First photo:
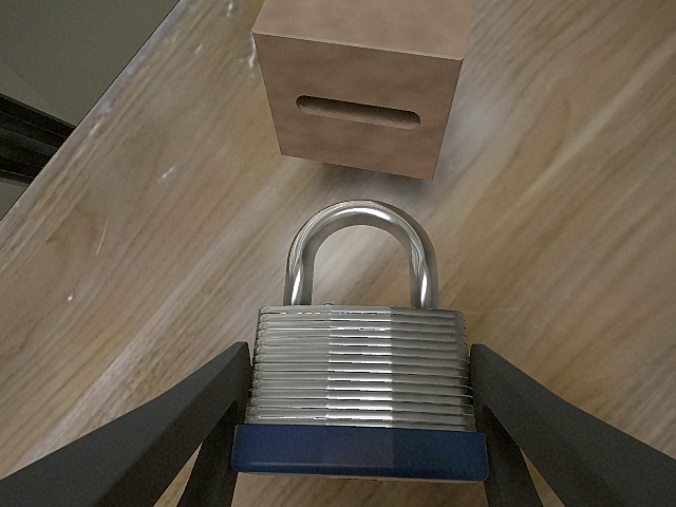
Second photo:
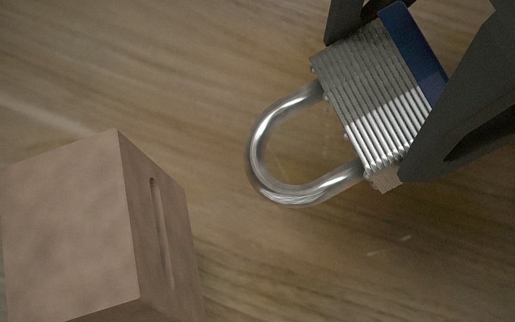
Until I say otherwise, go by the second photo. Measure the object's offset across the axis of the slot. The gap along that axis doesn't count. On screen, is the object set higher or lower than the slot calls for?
higher
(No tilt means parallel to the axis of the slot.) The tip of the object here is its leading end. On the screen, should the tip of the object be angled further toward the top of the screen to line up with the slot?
Yes
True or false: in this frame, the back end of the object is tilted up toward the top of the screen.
True
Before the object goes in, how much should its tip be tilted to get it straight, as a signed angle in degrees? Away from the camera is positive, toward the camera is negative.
+4°
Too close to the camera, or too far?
Too far.
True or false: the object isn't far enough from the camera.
False
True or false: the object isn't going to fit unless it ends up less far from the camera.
True
